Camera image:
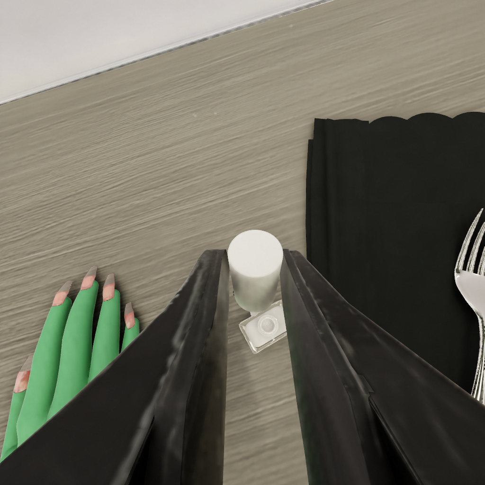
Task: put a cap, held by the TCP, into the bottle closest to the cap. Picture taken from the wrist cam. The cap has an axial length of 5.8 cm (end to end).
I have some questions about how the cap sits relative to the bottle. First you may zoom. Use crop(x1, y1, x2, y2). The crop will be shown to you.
crop(220, 260, 320, 360)
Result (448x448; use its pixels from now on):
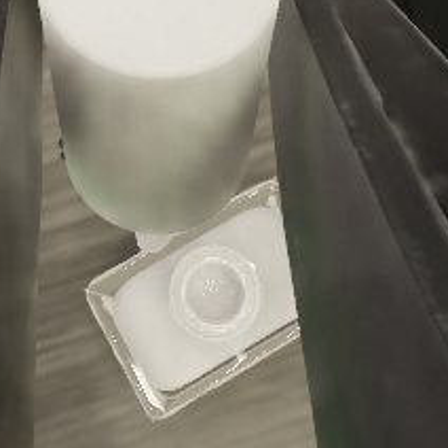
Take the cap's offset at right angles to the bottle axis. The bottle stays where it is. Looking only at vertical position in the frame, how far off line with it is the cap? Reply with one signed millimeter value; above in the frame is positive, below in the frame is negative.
+4.3 mm
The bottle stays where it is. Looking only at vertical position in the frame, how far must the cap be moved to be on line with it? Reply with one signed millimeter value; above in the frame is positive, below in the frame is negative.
-4.3 mm
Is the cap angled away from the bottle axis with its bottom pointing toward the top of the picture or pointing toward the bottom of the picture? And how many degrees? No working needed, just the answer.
13.4° down
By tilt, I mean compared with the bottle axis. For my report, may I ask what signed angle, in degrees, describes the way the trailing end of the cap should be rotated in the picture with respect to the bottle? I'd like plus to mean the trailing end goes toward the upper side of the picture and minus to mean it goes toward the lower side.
-13.4°
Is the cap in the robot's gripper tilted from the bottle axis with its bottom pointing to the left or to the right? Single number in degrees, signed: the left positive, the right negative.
3.7
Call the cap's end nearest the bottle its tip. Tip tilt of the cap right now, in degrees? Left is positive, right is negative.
+3.7°
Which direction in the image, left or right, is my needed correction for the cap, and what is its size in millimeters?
Right, 5.9 mm
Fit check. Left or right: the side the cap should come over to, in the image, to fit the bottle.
Right
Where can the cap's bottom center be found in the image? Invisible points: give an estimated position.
(155, 242)
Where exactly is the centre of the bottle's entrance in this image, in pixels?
(214, 292)
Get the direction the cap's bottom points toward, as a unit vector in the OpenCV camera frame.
[0.04, 0.55, 0.84]
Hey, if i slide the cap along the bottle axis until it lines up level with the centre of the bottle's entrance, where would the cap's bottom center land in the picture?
(167, 257)
